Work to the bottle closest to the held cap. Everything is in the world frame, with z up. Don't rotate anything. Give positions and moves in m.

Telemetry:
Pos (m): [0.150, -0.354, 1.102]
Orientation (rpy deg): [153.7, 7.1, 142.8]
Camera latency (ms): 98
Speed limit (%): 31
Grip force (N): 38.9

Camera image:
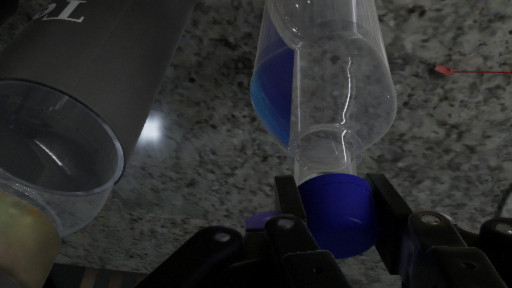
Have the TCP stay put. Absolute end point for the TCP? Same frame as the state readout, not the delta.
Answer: [0.150, -0.354, 1.102]
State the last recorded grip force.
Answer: 38.9 N
